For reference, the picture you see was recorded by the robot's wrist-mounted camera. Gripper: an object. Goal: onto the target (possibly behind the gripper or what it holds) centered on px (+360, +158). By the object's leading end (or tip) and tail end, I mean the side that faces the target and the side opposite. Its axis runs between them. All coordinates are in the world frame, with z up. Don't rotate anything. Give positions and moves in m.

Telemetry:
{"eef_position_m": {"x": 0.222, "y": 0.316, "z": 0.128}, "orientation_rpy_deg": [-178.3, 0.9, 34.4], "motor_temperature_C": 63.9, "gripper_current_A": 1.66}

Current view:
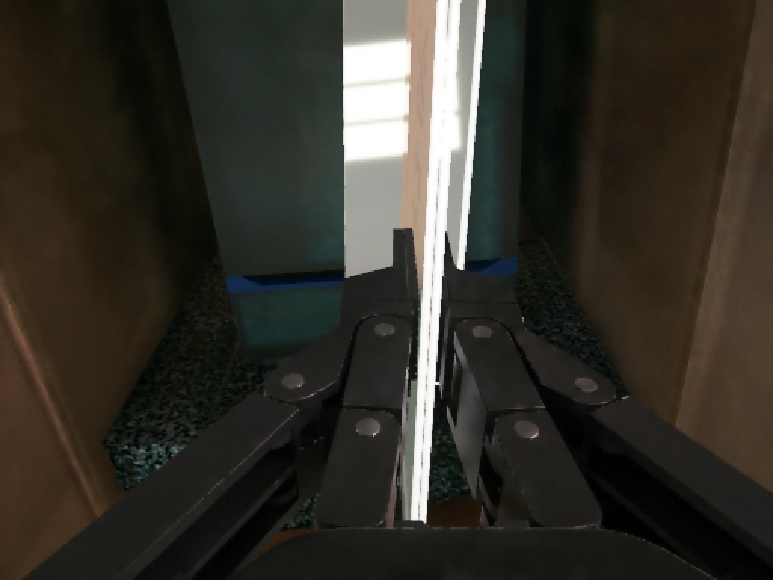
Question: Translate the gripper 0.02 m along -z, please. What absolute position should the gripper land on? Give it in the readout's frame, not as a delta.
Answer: {"x": 0.222, "y": 0.316, "z": 0.108}
